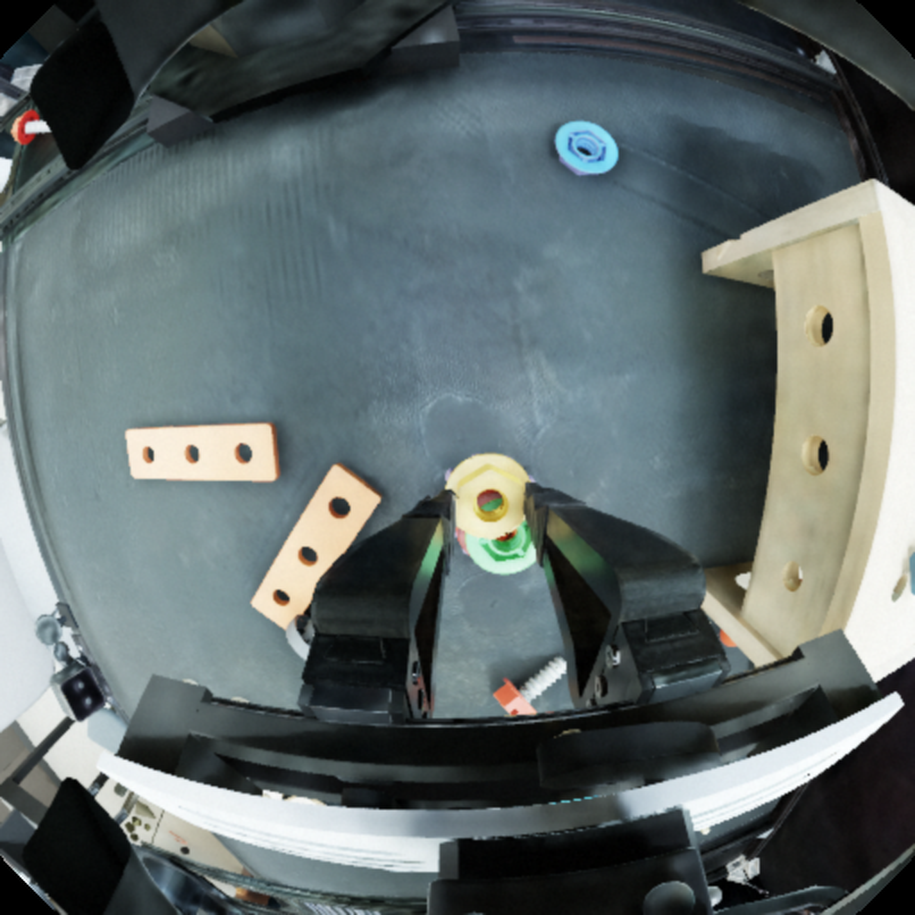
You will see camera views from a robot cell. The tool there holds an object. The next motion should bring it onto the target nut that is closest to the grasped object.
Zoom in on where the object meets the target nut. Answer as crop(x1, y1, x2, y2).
crop(320, 320, 630, 630)
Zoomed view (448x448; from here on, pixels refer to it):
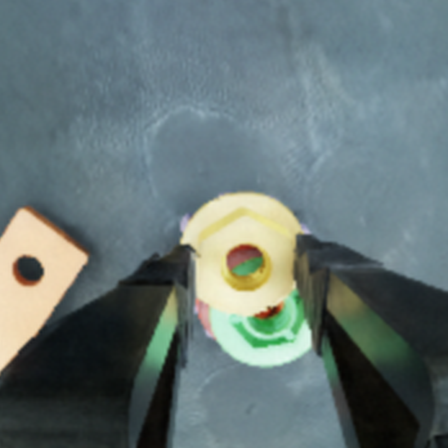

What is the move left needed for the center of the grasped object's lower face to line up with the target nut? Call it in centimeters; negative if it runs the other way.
-0.24

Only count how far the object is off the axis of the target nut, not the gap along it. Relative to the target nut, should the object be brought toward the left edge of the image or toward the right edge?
It should be brought toward the right edge.

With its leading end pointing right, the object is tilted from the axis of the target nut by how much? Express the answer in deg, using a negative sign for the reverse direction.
1

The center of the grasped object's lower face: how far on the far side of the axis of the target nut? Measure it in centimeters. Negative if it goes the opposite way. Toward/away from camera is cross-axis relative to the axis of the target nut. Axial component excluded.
-2.11
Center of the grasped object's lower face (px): (243, 253)
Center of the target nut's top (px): (269, 314)
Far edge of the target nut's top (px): (284, 365)
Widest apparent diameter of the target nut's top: 120 px
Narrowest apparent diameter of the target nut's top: 109 px
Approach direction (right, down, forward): [0.00, -0.19, 0.98]
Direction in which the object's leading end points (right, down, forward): [0.01, -0.19, 0.98]
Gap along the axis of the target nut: 0.39 cm
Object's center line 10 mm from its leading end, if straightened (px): (246, 264)
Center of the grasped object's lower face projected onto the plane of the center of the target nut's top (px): (242, 249)
